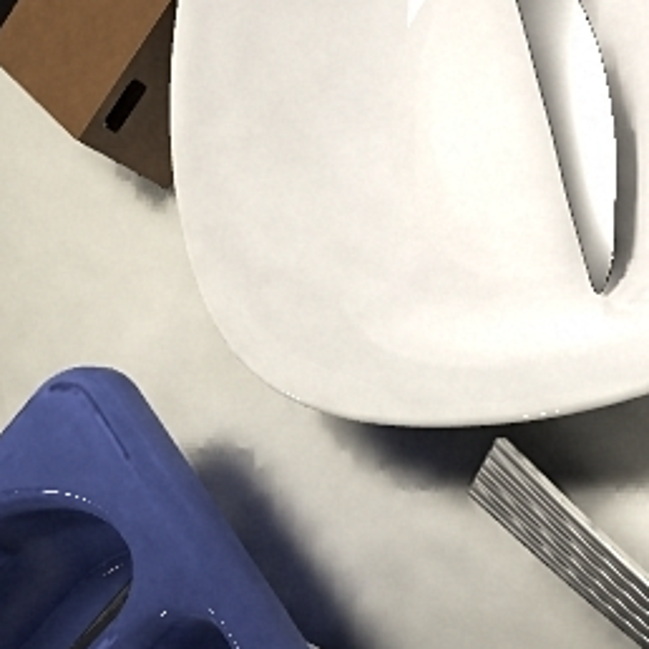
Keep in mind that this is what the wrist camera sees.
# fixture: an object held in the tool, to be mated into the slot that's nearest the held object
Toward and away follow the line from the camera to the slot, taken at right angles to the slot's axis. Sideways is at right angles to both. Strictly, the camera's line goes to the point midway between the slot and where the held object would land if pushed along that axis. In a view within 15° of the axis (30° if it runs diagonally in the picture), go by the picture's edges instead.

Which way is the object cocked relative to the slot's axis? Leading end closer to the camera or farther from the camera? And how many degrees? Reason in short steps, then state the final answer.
Leading end at [483, 464]
50 mm back along its center line: [631, 600]
If it were straight, that would be at [634, 605]
The difference has a component of 4.7 px closer to the camera
At about 1.53 px/mm, that's 4.7 / 1.53 = 3.1 mm
Its back end leans asin(3.1 / 50) = 4° that way, so its leading end points farther from the camera
So: farther, 4°
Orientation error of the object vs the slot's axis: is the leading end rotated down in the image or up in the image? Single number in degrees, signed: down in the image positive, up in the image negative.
0
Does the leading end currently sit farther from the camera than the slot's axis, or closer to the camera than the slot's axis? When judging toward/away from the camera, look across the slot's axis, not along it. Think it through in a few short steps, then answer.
Leading end at [483, 464], slot at [124, 105]
Gap along the axis ≈ 177.6 mm
Pushed straight in, it lands at [93, 99]
Its miss has a component of 25.7 px closer to the camera
Scale that way ≈ 3.77 px/mm
Offset = 25.7 / 3.77 = 6.8 mm
So: closer
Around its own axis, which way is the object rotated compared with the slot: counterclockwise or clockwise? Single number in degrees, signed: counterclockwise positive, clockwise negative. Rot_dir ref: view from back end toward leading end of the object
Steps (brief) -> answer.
Across its leading end, its midline runs from [468, 491] to [499, 436]
Matched to the slot, that would run from [463, 491] to [503, 437]
So it's rolled about 11° counterclockwise
So: 11
